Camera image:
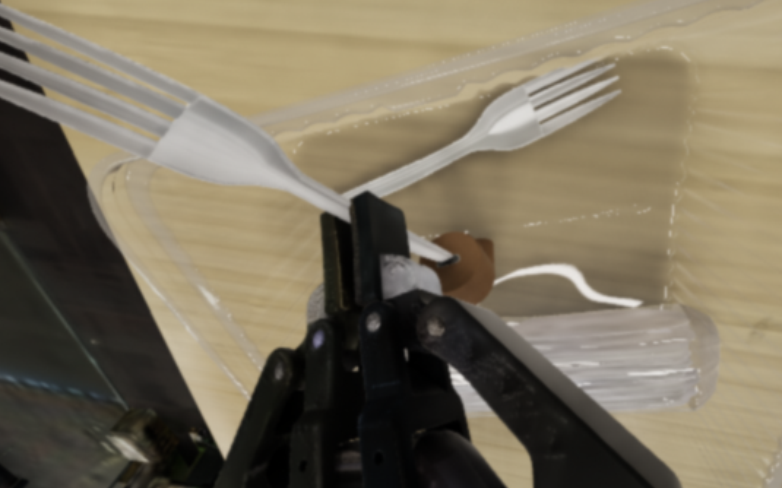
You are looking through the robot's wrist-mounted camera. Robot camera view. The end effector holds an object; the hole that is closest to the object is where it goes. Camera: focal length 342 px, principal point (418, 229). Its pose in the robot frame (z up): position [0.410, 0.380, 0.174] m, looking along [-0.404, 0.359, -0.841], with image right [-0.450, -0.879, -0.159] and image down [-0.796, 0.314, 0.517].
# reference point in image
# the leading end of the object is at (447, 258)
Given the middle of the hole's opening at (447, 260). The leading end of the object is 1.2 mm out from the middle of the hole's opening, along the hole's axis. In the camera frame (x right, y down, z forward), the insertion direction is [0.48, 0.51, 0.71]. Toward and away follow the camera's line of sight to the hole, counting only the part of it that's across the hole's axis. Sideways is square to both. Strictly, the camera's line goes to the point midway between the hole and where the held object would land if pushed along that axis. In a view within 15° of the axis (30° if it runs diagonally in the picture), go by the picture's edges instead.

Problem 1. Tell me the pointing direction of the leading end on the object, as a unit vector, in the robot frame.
[-0.82, -0.16, -0.56]

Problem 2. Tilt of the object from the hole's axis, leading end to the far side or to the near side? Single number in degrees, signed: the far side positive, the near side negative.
+4

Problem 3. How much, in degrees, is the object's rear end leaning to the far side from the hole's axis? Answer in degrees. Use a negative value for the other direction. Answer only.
-4

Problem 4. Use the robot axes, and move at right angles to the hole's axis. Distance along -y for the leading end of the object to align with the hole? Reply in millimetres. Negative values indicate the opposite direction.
0

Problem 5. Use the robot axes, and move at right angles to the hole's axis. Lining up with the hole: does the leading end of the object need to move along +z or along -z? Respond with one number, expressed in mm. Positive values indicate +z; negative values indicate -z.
0

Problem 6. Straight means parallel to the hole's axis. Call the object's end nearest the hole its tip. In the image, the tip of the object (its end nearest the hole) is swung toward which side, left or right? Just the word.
right

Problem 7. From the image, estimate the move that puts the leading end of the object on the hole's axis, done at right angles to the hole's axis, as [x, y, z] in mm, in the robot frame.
[-0.2, 0.5, 0.4]
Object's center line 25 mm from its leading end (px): (417, 244)
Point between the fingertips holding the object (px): (363, 211)
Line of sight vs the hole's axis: 37°
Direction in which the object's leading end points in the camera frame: [0.59, 0.31, 0.74]
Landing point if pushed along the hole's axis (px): (448, 259)
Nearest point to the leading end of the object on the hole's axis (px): (446, 259)
